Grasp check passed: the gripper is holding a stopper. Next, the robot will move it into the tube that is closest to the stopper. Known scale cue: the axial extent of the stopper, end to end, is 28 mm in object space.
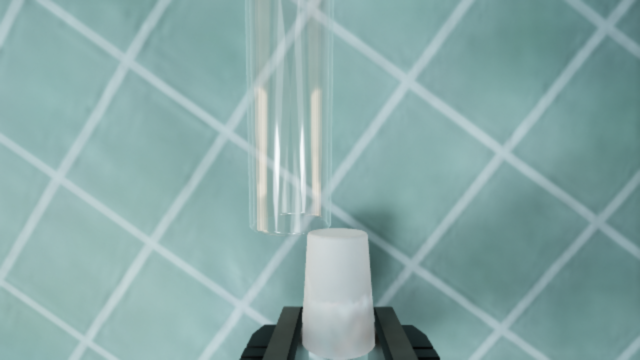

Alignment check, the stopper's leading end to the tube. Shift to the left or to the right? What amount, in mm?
11.9 mm left
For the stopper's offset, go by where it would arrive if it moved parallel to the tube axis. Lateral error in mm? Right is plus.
11.9 mm
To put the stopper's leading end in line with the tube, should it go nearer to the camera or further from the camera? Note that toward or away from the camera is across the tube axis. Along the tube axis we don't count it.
nearer
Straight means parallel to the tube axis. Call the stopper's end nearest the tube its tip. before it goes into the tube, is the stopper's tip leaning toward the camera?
no
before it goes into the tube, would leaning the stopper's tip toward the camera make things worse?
no
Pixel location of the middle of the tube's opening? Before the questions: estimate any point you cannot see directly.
[290, 224]
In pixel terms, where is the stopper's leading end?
[337, 231]
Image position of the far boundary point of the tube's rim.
[293, 215]
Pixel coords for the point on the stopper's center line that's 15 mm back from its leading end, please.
[337, 288]
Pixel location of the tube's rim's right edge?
[327, 224]
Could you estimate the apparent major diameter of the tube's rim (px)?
74
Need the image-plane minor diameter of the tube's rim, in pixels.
20
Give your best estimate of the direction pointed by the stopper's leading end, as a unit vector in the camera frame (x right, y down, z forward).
[-0.01, -1.00, 0.02]
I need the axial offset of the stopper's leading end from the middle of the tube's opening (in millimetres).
3.3
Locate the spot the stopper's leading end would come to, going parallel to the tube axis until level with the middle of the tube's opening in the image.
[337, 219]
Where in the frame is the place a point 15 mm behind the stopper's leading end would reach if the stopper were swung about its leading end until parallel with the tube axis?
[336, 285]
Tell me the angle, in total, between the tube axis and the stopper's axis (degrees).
8
